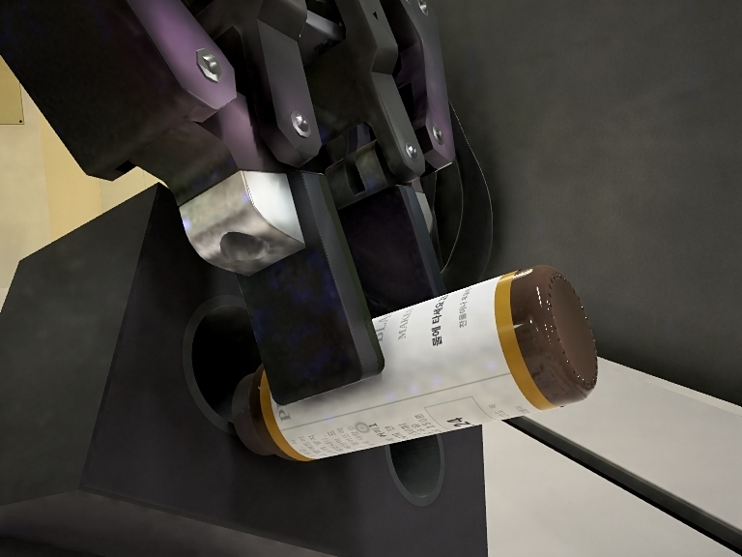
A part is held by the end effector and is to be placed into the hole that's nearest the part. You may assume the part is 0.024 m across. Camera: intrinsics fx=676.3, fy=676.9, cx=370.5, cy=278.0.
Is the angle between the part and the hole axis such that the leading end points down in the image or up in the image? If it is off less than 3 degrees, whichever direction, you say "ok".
ok

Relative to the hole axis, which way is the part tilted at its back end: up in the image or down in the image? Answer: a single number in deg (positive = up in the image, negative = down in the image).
1

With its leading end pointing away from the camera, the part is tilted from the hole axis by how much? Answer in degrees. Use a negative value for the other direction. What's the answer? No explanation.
-1
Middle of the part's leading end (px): (262, 413)
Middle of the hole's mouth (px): (240, 363)
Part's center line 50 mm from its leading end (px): (459, 359)
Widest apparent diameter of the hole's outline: 122 px
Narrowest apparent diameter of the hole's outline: 87 px
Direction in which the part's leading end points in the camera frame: [-0.80, 0.30, 0.52]
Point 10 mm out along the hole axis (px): (272, 353)
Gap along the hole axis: 0.27 cm
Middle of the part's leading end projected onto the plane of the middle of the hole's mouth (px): (253, 415)
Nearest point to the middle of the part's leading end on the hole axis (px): (248, 361)
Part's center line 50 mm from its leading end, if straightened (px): (459, 364)
